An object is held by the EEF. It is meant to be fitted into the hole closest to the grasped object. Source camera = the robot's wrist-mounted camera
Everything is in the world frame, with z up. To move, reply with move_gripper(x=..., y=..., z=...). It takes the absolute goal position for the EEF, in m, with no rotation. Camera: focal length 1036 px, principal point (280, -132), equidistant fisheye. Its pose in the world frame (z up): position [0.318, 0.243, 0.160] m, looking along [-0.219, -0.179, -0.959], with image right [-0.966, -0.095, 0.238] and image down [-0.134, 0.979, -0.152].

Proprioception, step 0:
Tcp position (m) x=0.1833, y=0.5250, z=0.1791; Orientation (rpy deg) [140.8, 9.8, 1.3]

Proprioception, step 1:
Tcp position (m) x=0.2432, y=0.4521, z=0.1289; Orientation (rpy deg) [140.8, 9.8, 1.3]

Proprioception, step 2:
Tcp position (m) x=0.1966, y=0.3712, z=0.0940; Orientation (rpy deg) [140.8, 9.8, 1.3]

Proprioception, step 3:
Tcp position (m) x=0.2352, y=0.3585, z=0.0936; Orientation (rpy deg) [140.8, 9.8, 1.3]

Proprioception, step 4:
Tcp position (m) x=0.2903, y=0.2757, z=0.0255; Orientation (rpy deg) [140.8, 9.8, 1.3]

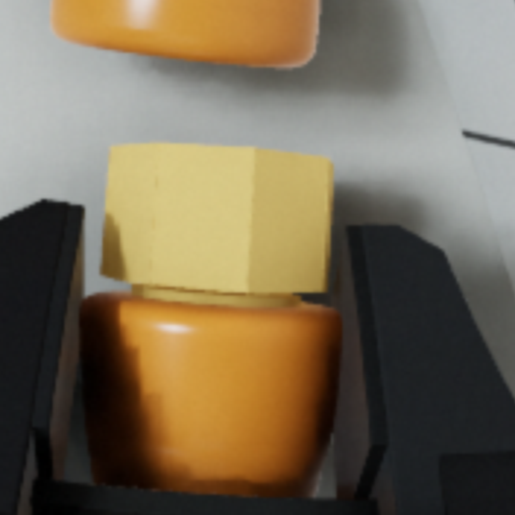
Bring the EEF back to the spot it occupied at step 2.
move_gripper(x=0.1966, y=0.3712, z=0.0940)

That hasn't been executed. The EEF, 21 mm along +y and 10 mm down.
move_gripper(x=0.2903, y=0.2967, z=0.0155)
